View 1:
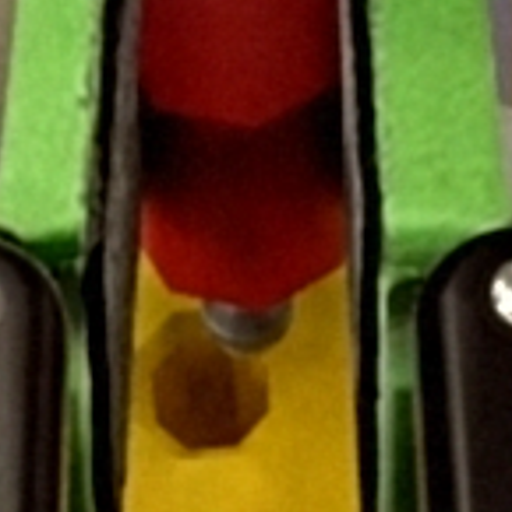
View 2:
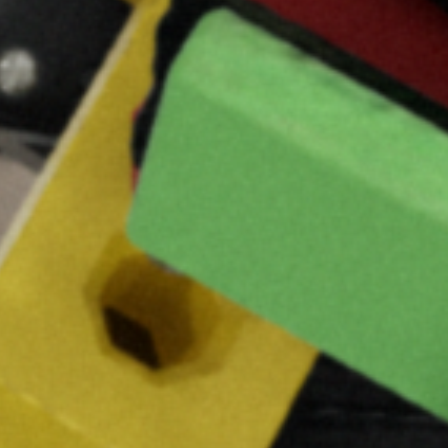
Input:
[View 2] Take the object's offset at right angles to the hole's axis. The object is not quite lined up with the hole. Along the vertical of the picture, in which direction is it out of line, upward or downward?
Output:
Upward
